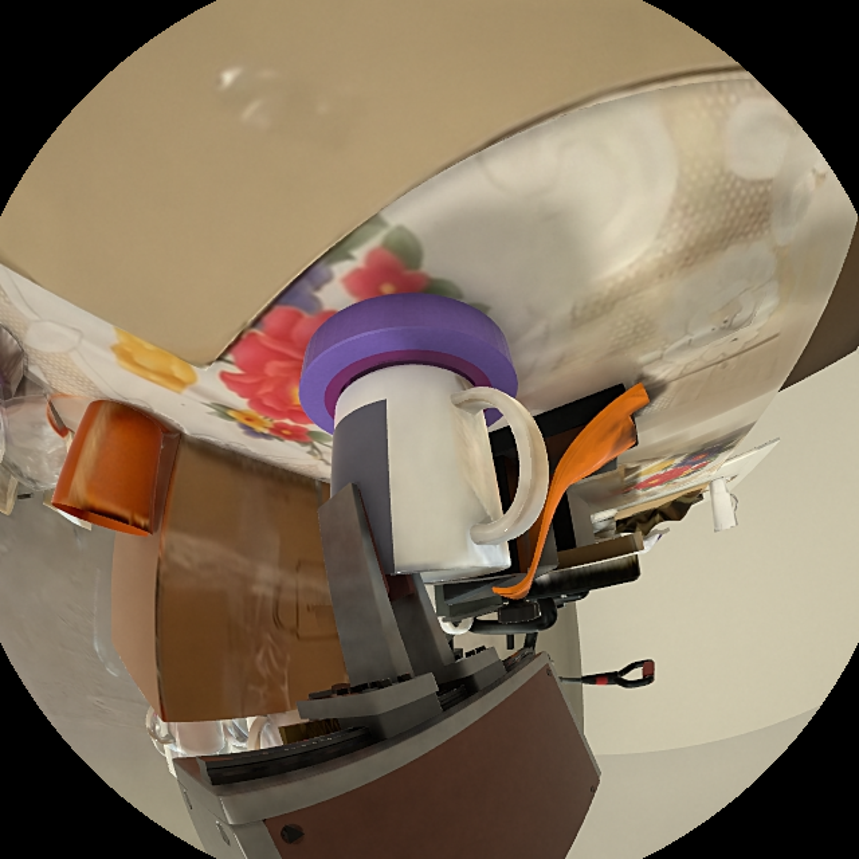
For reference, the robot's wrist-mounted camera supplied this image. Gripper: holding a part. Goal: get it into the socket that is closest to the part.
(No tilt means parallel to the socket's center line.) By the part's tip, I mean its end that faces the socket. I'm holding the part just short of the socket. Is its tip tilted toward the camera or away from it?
Away from the camera.

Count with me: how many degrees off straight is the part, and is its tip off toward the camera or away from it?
2 degrees, away from the camera.

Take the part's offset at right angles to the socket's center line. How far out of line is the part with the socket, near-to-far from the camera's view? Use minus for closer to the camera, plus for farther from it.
-3.8 mm

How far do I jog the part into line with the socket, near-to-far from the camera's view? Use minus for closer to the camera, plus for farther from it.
+3.8 mm

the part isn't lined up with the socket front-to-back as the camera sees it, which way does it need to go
back, away from the camera
